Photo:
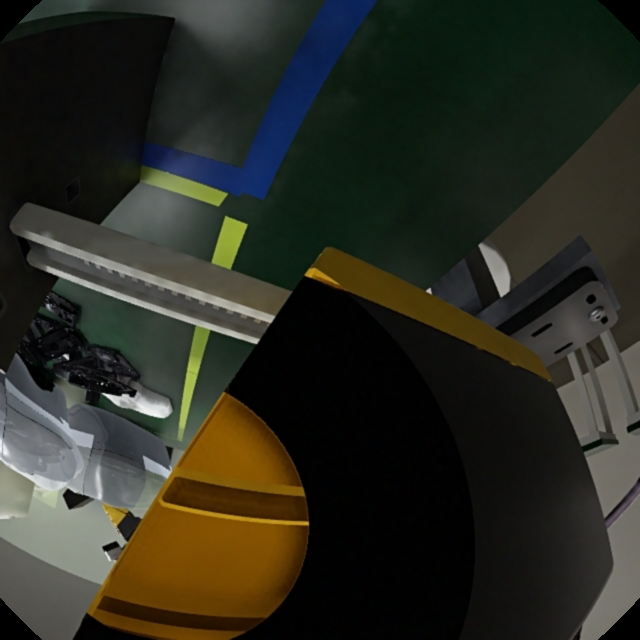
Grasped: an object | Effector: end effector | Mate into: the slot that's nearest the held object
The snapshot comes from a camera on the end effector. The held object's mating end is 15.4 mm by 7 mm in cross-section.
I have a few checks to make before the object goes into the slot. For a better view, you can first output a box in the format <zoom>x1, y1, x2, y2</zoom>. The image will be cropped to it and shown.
<zoom>0, 90, 290, 380</zoom>
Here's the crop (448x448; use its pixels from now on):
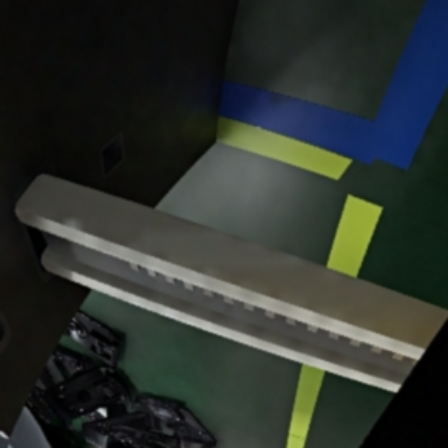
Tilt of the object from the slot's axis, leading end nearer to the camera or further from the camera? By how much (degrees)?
1° nearer
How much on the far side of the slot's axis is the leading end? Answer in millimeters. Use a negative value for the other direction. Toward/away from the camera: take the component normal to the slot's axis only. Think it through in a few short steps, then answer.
Leading end at [39, 222], slot at [45, 224]
Gap along the axis ≈ 2.8 mm
Pushed straight in, it lands at [27, 218]
Its miss has a component of 18.6 px nearer to the camera
Scale that way ≈ 3.75 px/mm
Offset = 18.6 / 3.75 = 5.0 mm
Answer: -5.0
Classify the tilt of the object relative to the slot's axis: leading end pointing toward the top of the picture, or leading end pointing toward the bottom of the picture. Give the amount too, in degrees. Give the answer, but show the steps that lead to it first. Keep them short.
Leading end at [39, 222]
50 mm back along its center line: [346, 330]
If it were straight, that would be at [345, 336]
The difference has a component of 6.2 px toward the top of the picture
At about 7.94 px/mm, that's 6.2 / 7.94 = 0.8 mm
Its tail end leans asin(0.8 / 50) = 1° that way, so its leading end points toward the bottom of the picture
Answer: 1° down
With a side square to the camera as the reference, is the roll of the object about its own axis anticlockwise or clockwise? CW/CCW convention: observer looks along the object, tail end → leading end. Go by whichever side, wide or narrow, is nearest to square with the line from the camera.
Clockwise
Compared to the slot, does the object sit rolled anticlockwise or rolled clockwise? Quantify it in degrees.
8° anticlockwise
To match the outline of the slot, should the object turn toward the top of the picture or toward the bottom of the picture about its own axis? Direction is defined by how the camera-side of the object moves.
Up
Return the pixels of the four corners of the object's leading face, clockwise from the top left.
[38, 167], [65, 236], [43, 272], [8, 206]
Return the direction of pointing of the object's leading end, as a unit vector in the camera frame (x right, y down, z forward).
[-0.89, -0.30, -0.35]
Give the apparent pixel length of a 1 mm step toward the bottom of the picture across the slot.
6.7
